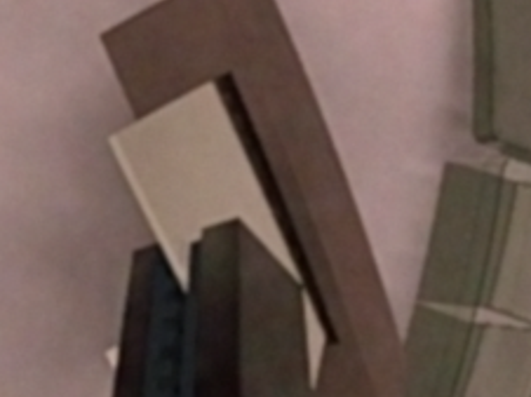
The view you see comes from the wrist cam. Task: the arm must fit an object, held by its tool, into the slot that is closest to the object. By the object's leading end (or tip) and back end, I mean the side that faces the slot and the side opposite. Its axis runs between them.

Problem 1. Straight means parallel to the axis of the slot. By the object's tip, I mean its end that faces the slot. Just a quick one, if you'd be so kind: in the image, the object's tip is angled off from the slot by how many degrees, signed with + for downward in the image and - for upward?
-2°
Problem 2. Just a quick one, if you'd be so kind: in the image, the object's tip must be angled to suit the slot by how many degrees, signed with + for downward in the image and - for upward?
+2°
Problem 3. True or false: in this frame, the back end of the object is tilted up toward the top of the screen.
False
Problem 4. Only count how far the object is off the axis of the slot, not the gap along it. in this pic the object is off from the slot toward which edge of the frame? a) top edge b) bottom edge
a
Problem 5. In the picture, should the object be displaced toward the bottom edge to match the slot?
Yes
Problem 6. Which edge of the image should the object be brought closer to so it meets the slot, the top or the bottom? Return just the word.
bottom
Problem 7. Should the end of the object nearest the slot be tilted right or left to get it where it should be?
right
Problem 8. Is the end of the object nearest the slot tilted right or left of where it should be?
left
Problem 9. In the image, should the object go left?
No
